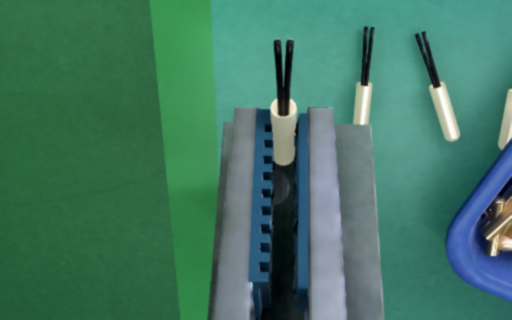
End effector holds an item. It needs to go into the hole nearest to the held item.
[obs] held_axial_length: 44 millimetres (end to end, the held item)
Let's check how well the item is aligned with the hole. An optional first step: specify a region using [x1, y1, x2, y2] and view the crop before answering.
[170, 50, 350, 230]
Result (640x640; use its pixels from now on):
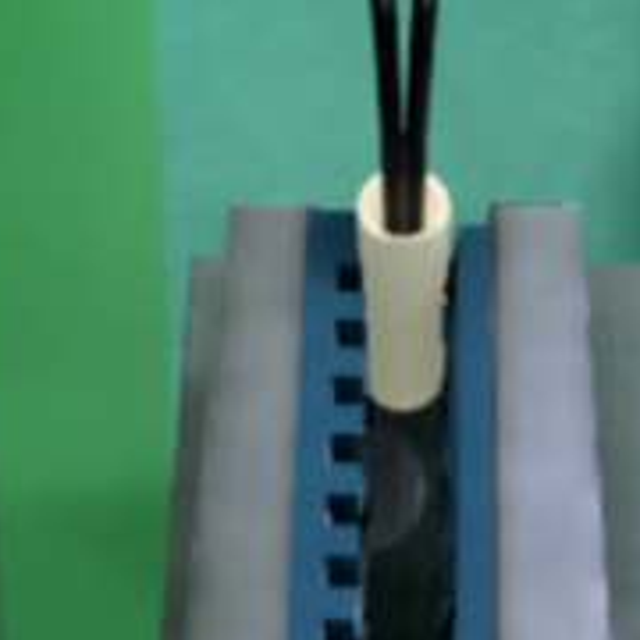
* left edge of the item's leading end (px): x=363, y=384
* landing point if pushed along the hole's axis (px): x=401, y=462
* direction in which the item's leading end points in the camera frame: [0.04, 0.49, 0.87]
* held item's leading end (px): x=403, y=384
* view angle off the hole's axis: 25.6 degrees
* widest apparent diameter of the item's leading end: 78 px
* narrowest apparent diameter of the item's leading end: 67 px
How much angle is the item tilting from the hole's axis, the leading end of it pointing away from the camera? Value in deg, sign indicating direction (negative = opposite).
-0.6
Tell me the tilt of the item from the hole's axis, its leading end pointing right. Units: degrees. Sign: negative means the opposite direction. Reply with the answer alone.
0.6
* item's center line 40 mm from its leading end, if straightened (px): x=411, y=29
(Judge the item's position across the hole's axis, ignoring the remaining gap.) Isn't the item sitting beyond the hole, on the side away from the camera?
Yes
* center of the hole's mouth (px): x=353, y=487
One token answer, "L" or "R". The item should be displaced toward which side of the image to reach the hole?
L
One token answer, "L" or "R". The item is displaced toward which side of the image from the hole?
R
